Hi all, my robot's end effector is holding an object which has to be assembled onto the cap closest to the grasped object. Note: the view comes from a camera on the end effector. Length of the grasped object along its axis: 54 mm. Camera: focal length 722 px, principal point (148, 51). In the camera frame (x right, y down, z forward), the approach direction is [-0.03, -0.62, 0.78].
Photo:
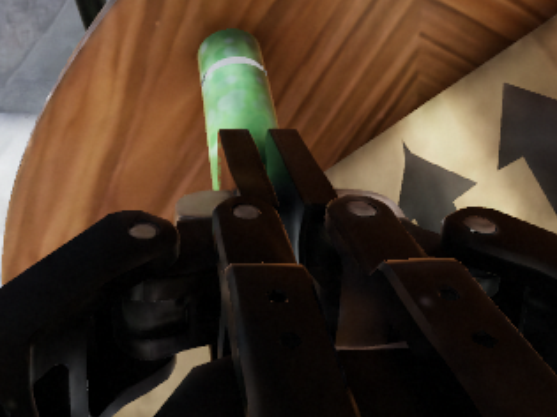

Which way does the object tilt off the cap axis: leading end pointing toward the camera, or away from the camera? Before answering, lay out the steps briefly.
If it were straight, the object would be seen about 41° from end-on
It's seen about 45° from end-on
Its tail end leans 45 - 41 = 4° away from the camera, so its leading end points toward the camera
So: toward
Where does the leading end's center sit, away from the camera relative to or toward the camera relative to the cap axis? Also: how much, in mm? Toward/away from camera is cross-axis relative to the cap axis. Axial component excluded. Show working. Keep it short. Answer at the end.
Leading end at (233, 75), cap at (232, 72)
Gap along the axis ≈ 3.3 mm
Pushed straight on, it lands at (232, 67)
Its miss has a component of 4.2 px toward the camera
Scale that way ≈ 2.73 px/mm
Offset = 4.2 / 2.73 = 1.5 mm
So: toward, 1.5 mm
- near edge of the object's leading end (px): (229, 54)
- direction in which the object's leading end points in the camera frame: [-0.04, -0.67, 0.74]
